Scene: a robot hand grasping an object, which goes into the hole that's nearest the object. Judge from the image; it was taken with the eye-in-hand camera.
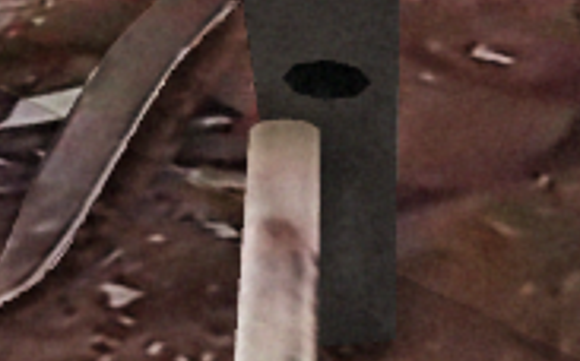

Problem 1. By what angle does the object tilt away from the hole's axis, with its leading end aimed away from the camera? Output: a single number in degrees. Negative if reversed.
0
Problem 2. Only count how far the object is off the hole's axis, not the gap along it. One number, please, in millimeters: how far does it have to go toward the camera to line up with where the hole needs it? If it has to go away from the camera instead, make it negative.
+9 mm
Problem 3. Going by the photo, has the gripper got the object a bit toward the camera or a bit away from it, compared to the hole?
A bit away from the camera, 9 mm.
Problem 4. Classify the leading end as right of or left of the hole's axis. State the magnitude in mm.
left, 8 mm
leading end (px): (284,129)
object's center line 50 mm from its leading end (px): (278,305)
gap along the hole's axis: 1 mm
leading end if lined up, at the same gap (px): (326,83)
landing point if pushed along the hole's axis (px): (284,126)
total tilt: 0°
